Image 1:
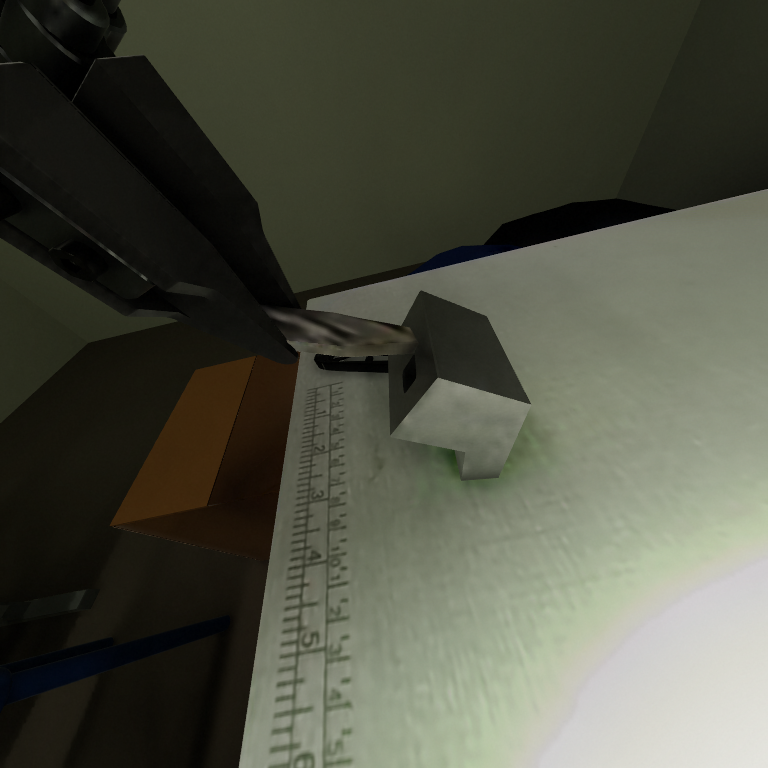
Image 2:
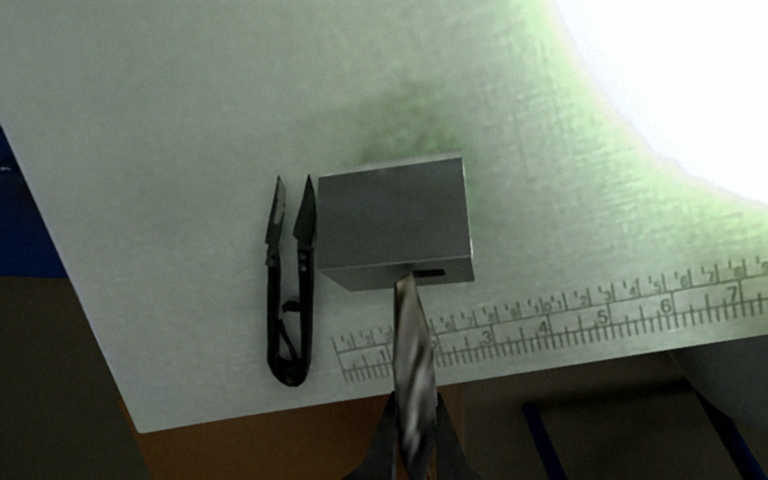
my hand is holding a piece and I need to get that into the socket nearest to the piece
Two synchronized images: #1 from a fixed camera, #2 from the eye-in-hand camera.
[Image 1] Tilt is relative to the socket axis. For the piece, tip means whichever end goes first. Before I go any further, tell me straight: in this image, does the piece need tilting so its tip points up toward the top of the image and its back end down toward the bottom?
No
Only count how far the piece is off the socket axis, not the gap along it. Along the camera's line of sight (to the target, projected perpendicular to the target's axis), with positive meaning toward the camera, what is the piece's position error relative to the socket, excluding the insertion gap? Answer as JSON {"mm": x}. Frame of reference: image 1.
{"mm": 1}
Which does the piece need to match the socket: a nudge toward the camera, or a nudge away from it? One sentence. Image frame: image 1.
It needs a nudge away from the camera.
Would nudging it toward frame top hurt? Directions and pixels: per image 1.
Yes
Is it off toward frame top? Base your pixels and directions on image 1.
Yes
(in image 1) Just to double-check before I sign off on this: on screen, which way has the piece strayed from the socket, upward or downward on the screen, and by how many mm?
Upward, 10 mm
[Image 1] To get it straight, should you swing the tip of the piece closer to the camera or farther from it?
farther
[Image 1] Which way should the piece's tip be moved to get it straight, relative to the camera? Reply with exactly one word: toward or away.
away
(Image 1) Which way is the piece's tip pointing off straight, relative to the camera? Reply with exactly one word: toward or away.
toward
